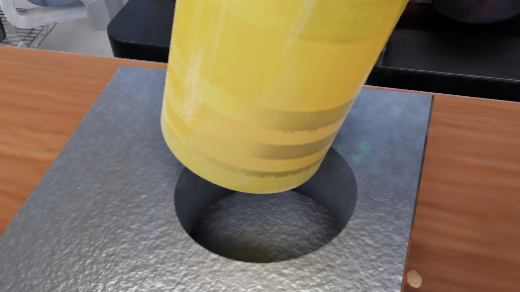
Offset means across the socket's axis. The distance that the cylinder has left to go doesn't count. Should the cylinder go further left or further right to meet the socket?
right
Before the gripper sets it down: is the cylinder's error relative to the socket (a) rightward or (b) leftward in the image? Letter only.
b
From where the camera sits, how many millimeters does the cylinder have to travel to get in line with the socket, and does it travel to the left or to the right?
3.2 mm, to the right
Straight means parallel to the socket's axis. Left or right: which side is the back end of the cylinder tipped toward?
Right
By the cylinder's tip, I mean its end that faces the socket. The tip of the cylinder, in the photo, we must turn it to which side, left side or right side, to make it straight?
right
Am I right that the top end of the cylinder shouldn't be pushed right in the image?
Yes
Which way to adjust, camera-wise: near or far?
Near.
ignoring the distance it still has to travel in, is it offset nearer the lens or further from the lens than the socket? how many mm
further from the lens, 8.6 mm
